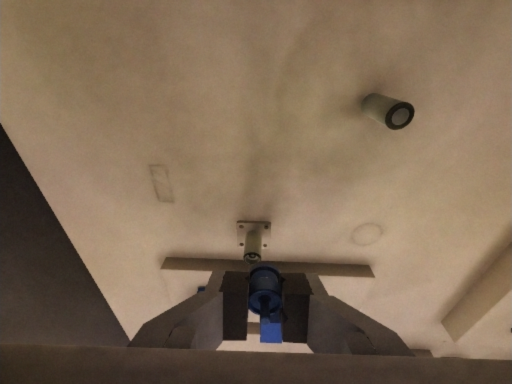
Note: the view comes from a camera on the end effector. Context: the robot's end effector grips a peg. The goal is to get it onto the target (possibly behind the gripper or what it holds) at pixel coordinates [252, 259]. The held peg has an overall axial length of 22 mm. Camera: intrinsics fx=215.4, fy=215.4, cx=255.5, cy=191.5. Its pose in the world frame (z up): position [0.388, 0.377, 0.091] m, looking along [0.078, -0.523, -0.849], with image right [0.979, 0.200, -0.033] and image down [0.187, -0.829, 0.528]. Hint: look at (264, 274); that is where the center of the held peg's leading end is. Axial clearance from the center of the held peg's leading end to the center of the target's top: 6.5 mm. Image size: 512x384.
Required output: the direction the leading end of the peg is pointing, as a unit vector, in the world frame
[0.02, -0.19, -0.98]
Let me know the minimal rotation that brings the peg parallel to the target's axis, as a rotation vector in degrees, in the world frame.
[11, 1, 0]
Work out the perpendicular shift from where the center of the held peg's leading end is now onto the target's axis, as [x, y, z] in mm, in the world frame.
[-5.5, 0.3, 0.0]
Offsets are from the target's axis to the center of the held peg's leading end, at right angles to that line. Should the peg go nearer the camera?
Yes
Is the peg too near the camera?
No
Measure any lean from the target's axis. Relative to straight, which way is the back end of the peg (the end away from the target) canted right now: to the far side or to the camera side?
Camera side
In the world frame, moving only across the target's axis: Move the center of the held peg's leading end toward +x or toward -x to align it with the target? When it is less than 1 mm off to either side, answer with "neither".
-x
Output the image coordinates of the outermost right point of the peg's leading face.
(280, 274)
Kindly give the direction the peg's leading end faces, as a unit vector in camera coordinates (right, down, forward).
[0.02, -0.36, 0.93]
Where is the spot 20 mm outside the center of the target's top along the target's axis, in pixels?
(249, 302)
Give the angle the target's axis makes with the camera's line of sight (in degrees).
49
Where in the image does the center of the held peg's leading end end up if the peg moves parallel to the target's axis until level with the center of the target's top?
(264, 262)
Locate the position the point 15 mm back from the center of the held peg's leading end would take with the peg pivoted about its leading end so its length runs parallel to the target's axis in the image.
(263, 308)
